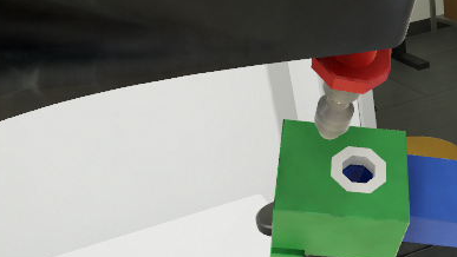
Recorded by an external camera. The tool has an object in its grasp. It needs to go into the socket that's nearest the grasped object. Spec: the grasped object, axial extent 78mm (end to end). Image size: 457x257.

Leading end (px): (328, 132)
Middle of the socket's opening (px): (358, 169)
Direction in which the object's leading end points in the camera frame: [-0.19, 0.50, 0.85]
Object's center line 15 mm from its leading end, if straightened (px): (338, 70)
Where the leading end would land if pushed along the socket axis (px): (319, 188)

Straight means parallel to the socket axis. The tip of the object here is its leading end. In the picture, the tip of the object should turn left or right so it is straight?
right

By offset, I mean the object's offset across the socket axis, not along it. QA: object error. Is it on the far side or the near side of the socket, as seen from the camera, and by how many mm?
Near side, 6 mm

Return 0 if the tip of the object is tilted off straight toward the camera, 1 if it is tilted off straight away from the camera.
1

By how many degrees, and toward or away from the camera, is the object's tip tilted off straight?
5 degrees, away from the camera.
